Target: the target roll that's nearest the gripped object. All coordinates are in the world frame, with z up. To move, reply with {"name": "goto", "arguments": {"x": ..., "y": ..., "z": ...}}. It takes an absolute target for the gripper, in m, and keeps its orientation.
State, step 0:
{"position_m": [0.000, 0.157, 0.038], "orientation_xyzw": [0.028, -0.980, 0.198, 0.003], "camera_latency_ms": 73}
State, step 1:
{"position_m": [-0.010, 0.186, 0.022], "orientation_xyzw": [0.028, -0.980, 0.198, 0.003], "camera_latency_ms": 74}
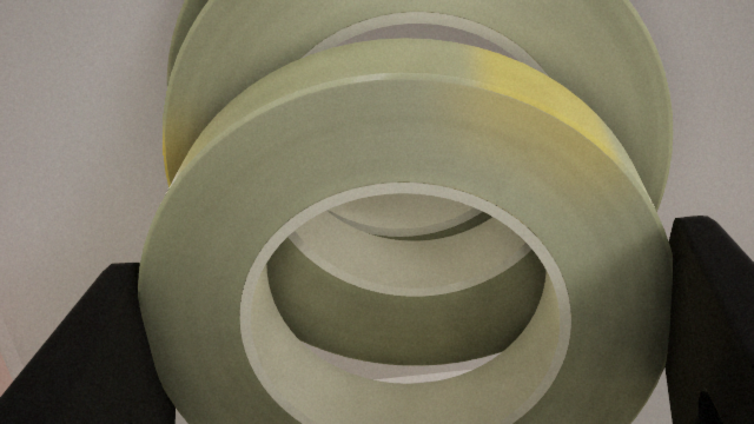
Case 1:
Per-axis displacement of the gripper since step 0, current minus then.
[-0.010, 0.029, -0.016]
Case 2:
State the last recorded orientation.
[0.028, -0.980, 0.198, 0.003]
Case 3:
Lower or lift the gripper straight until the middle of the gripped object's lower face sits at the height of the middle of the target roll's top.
{"name": "goto", "arguments": {"x": -0.010, "y": 0.186, "z": 0.020}}
